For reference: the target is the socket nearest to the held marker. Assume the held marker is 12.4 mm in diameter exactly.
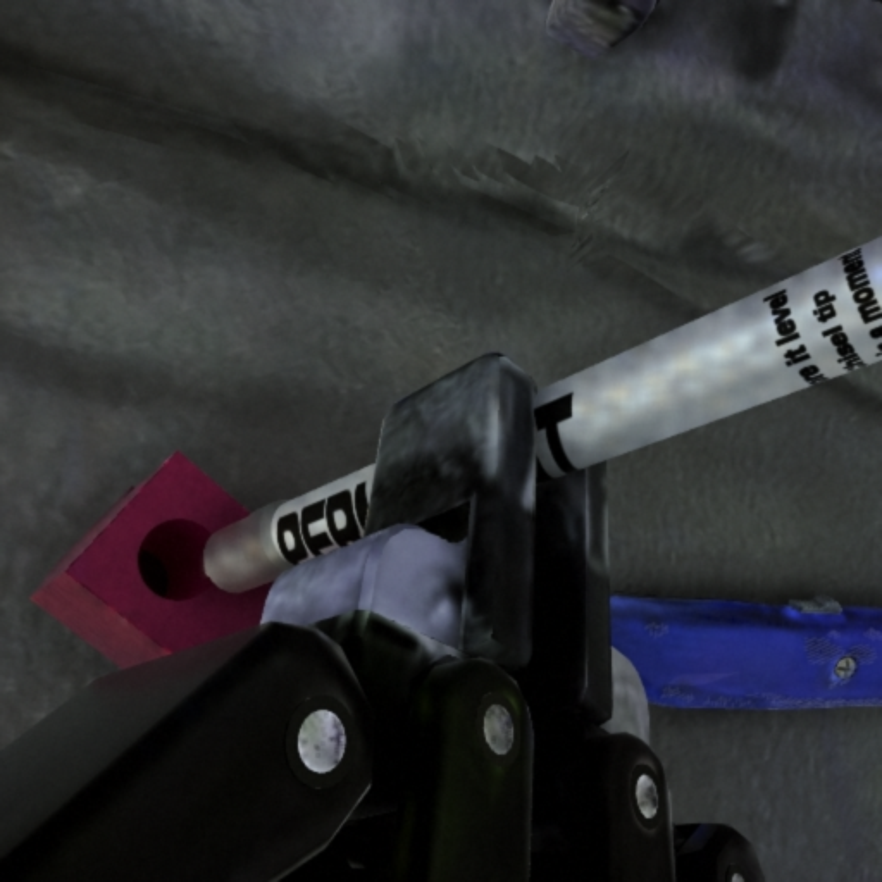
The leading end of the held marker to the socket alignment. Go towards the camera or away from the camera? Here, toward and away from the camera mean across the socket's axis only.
towards
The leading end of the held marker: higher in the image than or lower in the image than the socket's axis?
lower
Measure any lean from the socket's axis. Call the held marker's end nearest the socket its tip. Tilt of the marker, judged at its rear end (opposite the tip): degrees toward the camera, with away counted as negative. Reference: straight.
-16°
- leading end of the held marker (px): (208, 569)
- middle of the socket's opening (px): (180, 559)
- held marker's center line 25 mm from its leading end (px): (295, 534)
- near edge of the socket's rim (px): (141, 576)
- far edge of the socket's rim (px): (216, 542)
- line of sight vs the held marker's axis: 35°
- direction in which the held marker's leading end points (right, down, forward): [-0.73, 0.32, 0.60]
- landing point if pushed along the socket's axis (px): (208, 569)
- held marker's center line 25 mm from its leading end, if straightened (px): (258, 549)
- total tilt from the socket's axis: 16°
